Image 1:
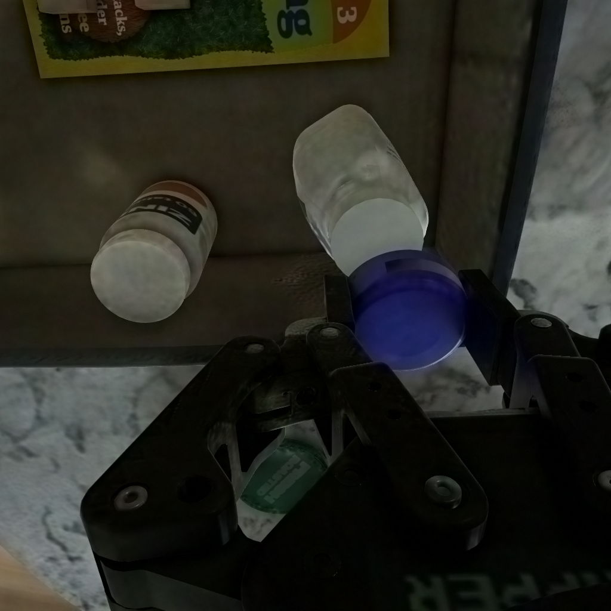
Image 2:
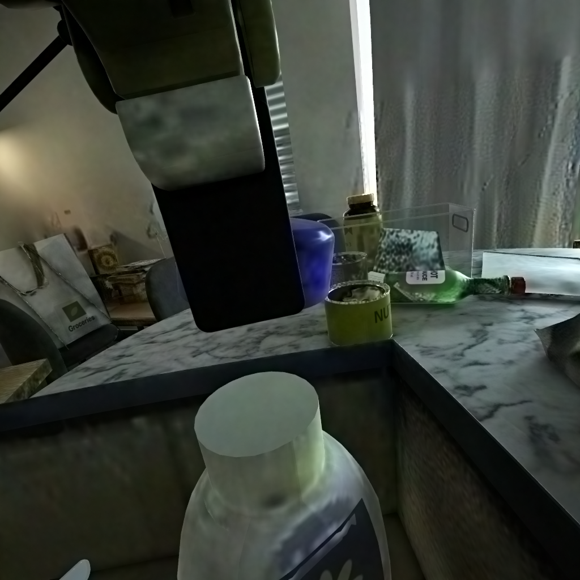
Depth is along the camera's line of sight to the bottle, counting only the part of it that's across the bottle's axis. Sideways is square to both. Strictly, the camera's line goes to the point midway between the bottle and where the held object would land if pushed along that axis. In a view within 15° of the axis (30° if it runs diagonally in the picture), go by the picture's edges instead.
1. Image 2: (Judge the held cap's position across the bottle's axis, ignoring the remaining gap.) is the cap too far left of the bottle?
no
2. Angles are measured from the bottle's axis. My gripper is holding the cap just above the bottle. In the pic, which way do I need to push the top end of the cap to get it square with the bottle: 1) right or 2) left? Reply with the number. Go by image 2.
2
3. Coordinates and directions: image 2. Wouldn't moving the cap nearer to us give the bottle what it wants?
Yes
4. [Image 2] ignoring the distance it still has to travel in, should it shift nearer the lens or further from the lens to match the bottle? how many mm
nearer the lens, 1.9 mm
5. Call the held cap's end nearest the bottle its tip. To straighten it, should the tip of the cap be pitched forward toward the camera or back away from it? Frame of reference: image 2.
The tip should be pitched forward toward the camera.
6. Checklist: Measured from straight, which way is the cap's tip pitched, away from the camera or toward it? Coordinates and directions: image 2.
The tip is pitched 2° away from the camera.
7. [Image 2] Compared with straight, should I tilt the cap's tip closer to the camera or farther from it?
Closer to the camera.
